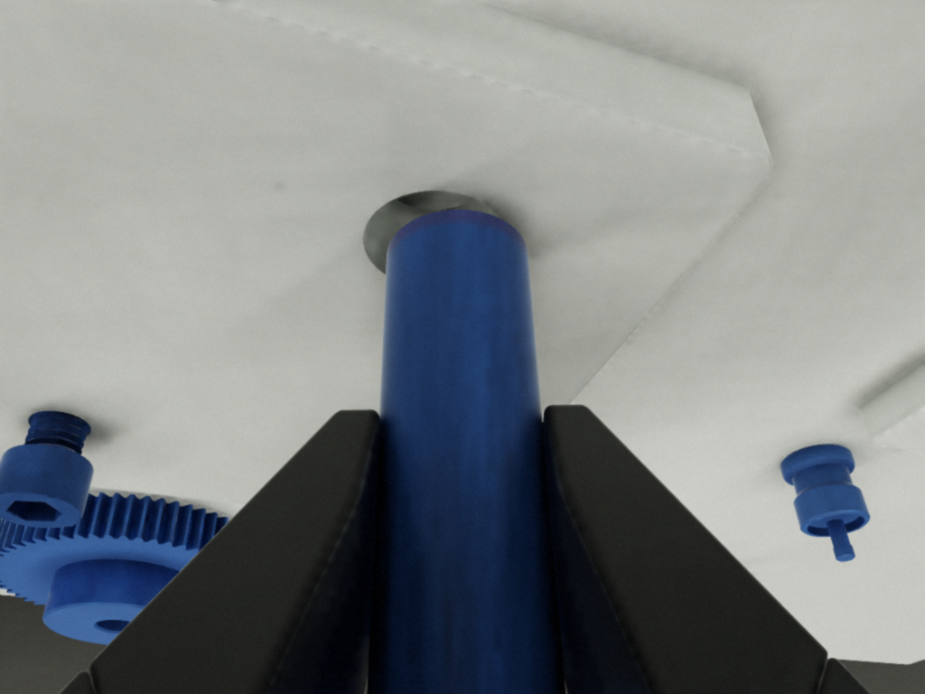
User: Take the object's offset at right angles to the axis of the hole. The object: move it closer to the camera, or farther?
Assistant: Farther
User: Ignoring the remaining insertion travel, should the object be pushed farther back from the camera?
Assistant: Yes.
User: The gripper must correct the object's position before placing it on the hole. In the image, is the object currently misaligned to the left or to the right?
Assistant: To the right
